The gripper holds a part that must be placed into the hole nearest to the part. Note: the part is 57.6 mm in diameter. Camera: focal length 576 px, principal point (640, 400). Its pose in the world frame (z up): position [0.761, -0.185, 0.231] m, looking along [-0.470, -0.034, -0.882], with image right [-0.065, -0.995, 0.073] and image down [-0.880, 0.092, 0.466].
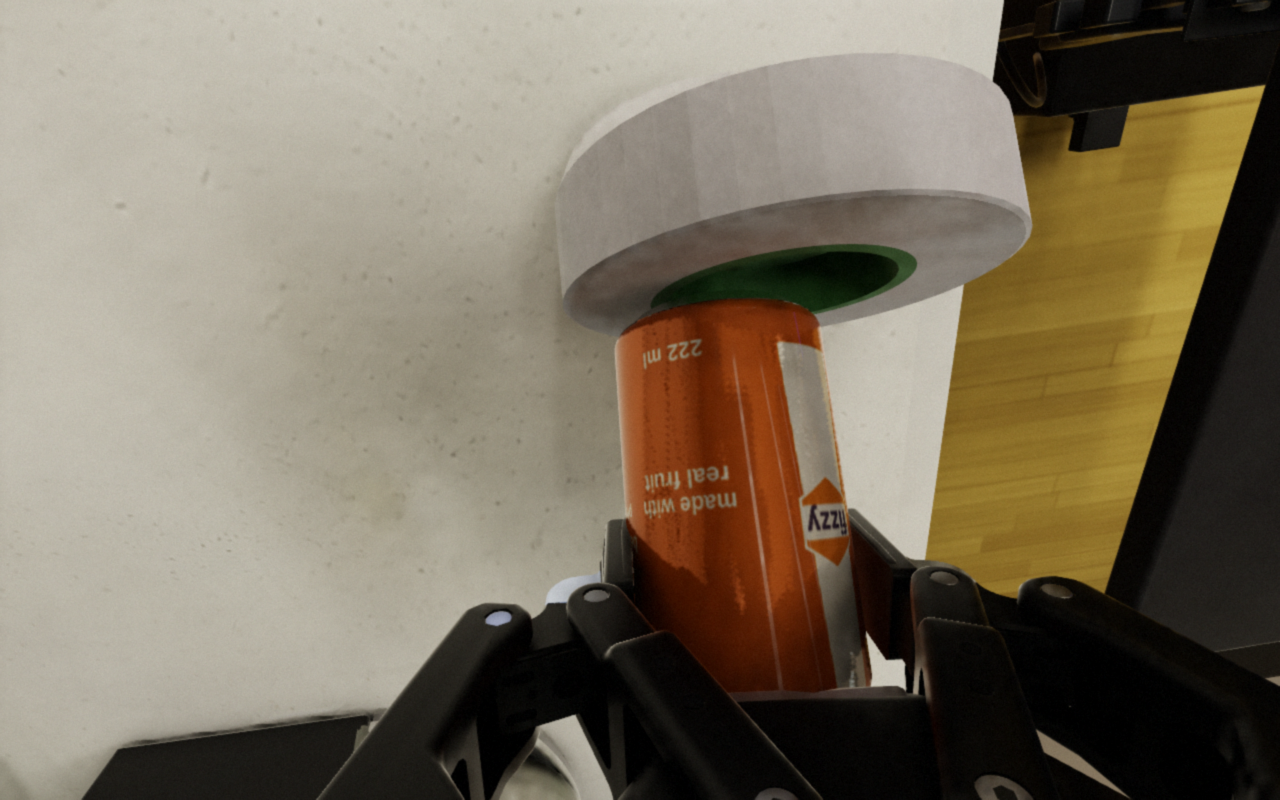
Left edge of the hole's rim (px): (667, 309)
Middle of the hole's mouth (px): (777, 293)

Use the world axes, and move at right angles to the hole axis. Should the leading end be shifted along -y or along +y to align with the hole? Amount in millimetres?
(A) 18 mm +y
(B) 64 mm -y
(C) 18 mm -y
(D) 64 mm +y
C

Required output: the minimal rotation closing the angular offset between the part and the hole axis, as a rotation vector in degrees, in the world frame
[1, -6, 1]
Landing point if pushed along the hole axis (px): (711, 303)
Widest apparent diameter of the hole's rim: 235 px
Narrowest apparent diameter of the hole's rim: 60 px
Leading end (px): (713, 321)

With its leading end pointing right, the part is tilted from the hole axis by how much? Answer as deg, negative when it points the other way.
0

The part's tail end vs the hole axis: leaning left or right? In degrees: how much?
0°

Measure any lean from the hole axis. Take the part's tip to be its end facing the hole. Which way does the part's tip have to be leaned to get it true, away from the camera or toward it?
Toward

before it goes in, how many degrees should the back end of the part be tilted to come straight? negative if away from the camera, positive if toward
-6°
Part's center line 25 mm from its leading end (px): (722, 406)

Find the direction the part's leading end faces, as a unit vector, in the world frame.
[0.76, -0.02, -0.65]
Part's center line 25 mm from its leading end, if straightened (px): (722, 408)

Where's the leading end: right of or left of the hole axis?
Left

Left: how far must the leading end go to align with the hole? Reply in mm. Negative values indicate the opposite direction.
-19
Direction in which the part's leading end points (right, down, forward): [-0.07, -0.97, 0.21]
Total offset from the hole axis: 19 mm
